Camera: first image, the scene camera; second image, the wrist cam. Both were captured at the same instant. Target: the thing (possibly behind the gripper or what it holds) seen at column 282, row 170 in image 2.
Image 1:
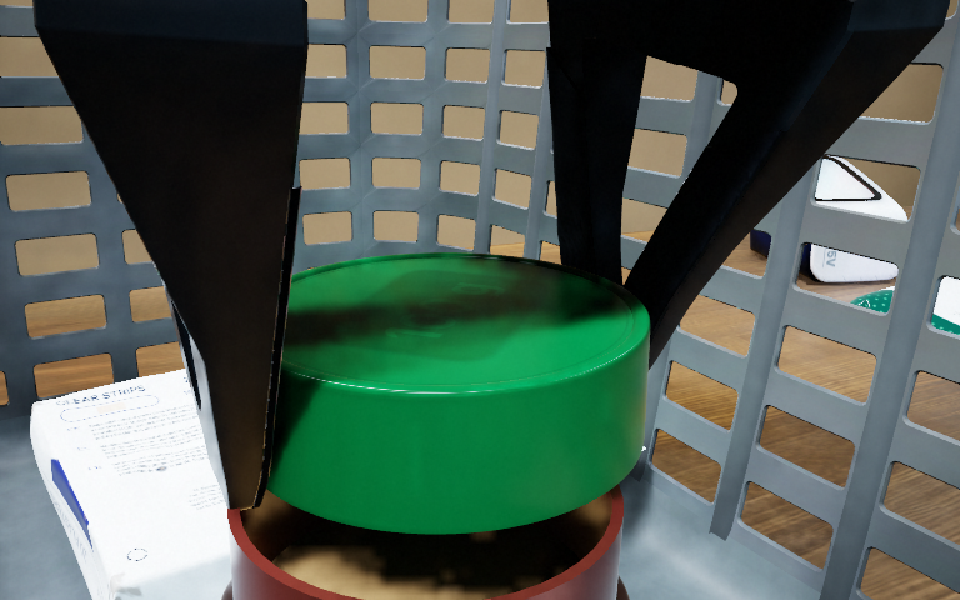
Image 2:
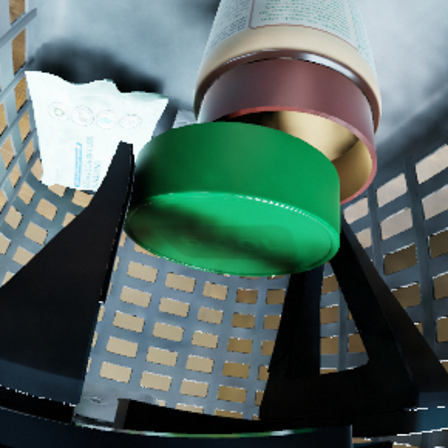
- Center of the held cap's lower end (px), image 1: (444, 418)
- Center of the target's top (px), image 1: (428, 486)
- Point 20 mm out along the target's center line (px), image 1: (430, 364)
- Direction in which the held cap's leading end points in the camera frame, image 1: [-0.01, 0.95, 0.32]
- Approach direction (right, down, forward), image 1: [-0.03, 0.96, 0.29]
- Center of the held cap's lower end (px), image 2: (235, 187)
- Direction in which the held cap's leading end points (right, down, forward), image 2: [0.15, -0.82, 0.55]
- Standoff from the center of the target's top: 4 mm
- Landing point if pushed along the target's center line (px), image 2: (237, 178)
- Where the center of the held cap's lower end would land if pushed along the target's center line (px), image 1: (443, 438)
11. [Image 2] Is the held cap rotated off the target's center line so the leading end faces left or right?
Left
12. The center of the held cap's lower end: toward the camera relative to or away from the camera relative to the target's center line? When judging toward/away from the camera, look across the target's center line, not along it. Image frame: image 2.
Away
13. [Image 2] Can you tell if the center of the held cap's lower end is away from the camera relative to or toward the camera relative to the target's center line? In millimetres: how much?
8 mm away
